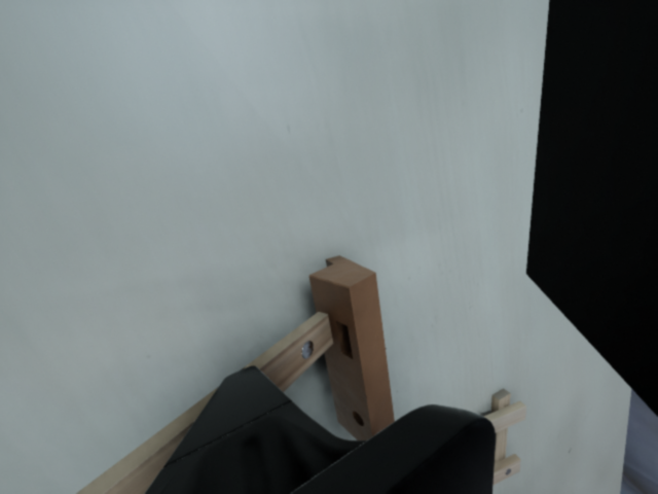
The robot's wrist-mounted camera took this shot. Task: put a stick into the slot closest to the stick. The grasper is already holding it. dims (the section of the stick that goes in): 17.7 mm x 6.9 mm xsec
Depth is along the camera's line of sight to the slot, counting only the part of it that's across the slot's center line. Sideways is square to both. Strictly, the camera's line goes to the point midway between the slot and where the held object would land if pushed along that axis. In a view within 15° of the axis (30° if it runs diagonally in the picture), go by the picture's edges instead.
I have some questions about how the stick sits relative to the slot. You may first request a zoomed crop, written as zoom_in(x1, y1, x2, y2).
zoom_in(230, 280, 390, 440)
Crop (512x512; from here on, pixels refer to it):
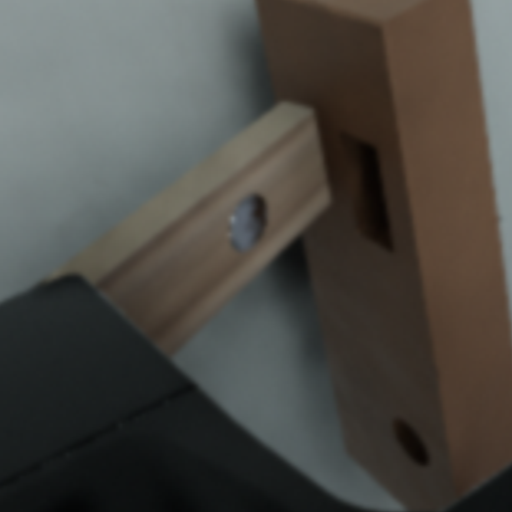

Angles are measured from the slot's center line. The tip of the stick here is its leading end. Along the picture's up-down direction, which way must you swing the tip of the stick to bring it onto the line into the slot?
Downward

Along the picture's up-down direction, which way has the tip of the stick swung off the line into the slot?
Upward

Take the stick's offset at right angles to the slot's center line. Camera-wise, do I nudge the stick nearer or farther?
nearer

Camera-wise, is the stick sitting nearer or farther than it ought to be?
farther

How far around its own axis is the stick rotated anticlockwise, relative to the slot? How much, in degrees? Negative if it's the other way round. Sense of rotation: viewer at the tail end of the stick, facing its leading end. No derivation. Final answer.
1

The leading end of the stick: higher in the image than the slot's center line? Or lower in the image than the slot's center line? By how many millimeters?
higher, 10.3 mm

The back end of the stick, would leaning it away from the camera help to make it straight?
Yes
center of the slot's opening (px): (366, 191)
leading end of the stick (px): (307, 151)
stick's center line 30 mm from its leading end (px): (171, 268)
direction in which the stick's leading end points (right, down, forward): [0.61, -0.28, 0.74]
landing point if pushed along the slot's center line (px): (314, 146)
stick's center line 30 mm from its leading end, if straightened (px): (148, 253)
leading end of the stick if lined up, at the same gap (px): (360, 196)
